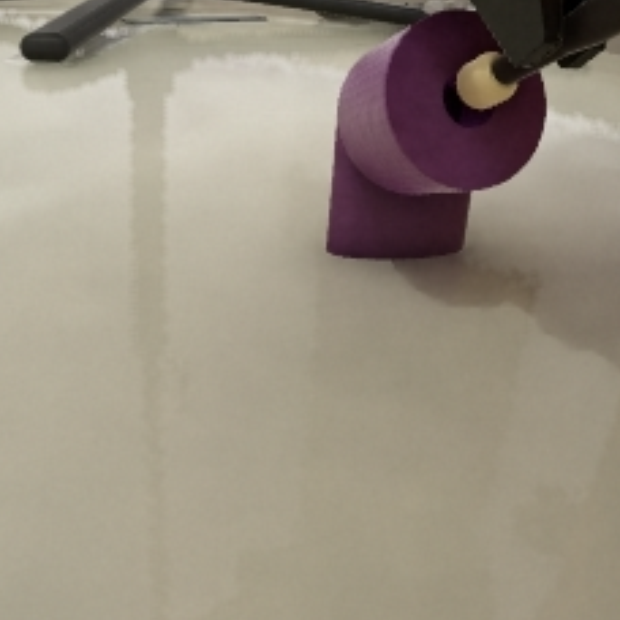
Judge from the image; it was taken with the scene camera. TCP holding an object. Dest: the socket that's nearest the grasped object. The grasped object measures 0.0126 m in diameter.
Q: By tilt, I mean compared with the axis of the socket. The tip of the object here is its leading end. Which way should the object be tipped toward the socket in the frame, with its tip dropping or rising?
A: rising
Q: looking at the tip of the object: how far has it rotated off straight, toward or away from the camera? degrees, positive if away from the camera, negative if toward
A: -4°
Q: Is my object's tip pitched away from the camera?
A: No.
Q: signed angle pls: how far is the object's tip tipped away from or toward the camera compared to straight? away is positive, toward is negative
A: -4°
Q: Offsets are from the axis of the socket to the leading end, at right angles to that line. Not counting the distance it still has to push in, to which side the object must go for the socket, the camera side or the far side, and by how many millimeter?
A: To the camera side, 2.3 mm.
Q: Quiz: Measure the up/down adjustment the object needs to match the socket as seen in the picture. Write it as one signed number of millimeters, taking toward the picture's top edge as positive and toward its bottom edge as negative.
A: -2.2 mm
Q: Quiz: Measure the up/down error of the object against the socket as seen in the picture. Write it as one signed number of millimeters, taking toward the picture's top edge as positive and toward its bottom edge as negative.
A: +2.2 mm
